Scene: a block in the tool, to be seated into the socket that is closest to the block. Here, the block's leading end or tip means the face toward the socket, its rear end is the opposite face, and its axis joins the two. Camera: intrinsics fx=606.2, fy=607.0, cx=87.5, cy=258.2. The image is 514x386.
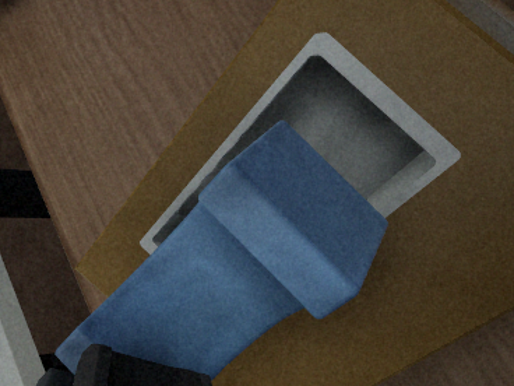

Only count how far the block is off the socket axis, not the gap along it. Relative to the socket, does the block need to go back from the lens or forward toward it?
Forward toward the lens, 5.0 mm.

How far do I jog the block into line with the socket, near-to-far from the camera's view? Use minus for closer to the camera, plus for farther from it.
-5.0 mm

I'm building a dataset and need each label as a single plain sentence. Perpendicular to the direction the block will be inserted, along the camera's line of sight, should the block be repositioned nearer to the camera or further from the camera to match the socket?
It should be repositioned nearer to the camera.

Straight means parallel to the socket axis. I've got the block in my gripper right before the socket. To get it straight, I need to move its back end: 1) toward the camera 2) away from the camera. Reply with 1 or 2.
2
